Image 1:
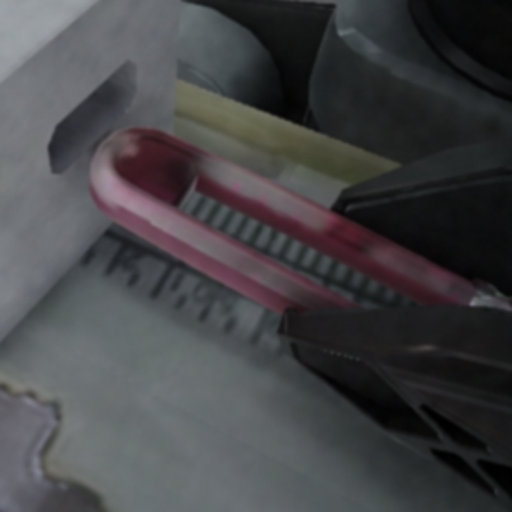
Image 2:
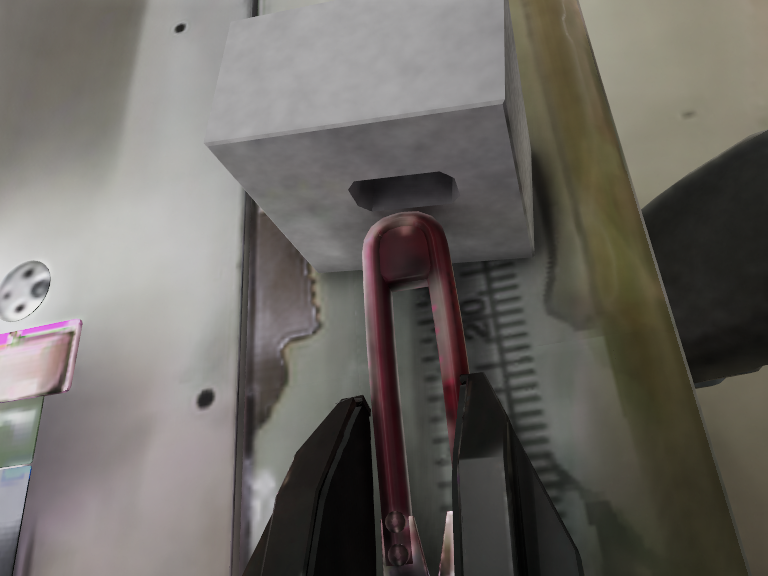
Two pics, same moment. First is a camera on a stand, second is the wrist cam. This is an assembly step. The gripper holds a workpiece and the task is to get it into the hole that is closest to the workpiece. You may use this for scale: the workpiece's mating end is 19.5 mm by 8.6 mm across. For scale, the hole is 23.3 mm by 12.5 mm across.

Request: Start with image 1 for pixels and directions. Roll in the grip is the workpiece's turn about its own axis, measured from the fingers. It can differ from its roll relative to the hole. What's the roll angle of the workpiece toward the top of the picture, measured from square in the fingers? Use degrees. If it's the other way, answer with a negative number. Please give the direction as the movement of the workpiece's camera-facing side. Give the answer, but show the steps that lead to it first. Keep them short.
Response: Across its leading end, its midline runs from (82, 173) to (116, 133)
Square in the fingers, that would run from (82, 176) to (116, 131)
So it's rolled about 6° toward the top of the picture
Answer: +6

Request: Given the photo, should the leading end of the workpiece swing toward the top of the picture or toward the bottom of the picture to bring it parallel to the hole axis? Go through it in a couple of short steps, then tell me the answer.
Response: Leading end at (99, 153)
50 mm back along its center line: (375, 297)
If it were straight, that would be at (366, 311)
The difference has a component of 16.7 px toward the top of the picture
At about 6.65 px/mm, that's 16.7 / 6.65 = 2.5 mm
Its tail end leans asin(2.5 / 50) = 3° that way, so its leading end points toward the bottom of the picture
Answer: up

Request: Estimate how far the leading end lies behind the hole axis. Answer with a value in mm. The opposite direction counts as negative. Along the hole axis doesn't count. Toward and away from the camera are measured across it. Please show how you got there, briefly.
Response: Image 1: leading end at (99, 153), hole at (94, 117)
Image 2: leading end at (402, 216), hole at (403, 192)
Let g be the gap along the axis, d the offset away from image 1's camera, and s the offset downward in image 1
s ≈ 4.8 mm
In image 1 it looks 3.8 mm out along the axis: 0.9 g + 0.44 d - 0.01 s = 3.8
In image 2 it looks 0.1 mm across the axis (right is positive): 0.77 d - 0.63 s = 0.1
Solving: g = 2.3 mm, d = 4.1 mm
Answer: +4.1

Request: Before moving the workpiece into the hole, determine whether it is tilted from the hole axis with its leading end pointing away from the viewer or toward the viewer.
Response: toward

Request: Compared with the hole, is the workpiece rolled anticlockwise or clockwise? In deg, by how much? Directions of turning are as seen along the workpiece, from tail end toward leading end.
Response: 5° clockwise
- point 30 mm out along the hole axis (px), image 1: (247, 204)
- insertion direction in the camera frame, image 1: [-0.78, -0.46, 0.42]
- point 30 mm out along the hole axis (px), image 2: (395, 322)
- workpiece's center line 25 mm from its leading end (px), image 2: (413, 323)
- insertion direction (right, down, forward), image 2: [0.07, -0.91, 0.41]
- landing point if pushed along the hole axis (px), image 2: (403, 208)
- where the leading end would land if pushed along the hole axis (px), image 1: (89, 147)
